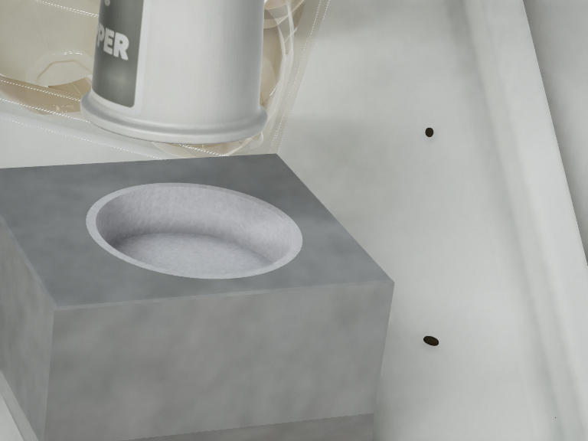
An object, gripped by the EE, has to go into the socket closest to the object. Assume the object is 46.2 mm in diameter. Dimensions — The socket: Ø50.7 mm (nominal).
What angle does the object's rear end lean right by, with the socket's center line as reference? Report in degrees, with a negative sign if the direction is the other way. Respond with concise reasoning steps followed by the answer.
Leading end at (173, 117)
20 mm back along its center line: (179, 39)
If it were straight, that would be at (181, 41)
The difference has a component of 2.0 px left
At about 4.13 px/mm, that's 2.0 / 4.13 = 0.5 mm
Its rear end leans asin(0.5 / 20) = 1° that way, so its leading end points right
Answer: -1

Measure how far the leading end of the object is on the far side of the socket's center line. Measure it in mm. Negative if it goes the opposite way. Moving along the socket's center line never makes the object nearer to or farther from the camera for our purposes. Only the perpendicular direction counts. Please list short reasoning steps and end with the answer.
Leading end at (173, 117), socket at (194, 228)
Gap along the axis ≈ 32.7 mm
Pushed straight in, it lands at (161, 236)
Its miss has a component of 11.7 px toward the camera
Scale that way ≈ 1.7 px/mm
Offset = 11.7 / 1.7 = 6.9 mm
Answer: -6.9

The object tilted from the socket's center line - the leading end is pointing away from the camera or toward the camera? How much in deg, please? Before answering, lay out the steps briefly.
If it were straight, the object would be seen about 67° from end-on
It's seen about 74° from end-on
Its rear end leans 74 - 67 = 7° away from the camera, so its leading end points toward the camera
Answer: toward, 7°

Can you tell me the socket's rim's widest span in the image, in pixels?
198 px

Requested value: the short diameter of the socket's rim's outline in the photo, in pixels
85 px

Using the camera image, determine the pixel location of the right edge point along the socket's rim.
(293, 239)

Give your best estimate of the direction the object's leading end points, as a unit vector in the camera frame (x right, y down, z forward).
[-0.09, 0.94, 0.33]
